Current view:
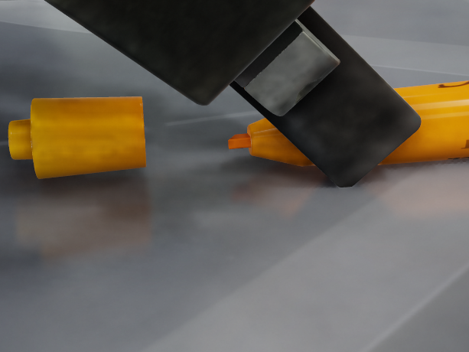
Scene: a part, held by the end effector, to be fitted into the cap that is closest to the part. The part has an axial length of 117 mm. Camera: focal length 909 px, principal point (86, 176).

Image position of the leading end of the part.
(227, 142)

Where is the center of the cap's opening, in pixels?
(144, 131)

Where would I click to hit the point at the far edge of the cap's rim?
(143, 132)

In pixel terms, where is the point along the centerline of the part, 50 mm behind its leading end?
(453, 121)

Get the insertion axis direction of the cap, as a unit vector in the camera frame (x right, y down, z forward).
[-1.00, 0.06, 0.06]

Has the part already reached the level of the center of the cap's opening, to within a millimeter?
no

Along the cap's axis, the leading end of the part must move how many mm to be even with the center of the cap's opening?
18 mm

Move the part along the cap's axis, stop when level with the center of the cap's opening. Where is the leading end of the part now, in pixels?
(145, 148)

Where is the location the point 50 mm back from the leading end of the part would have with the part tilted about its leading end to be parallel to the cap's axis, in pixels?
(455, 128)

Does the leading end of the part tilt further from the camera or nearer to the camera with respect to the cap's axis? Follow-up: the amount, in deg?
nearer, 1 degree

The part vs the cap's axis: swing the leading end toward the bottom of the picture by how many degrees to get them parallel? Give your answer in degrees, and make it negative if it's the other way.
-2
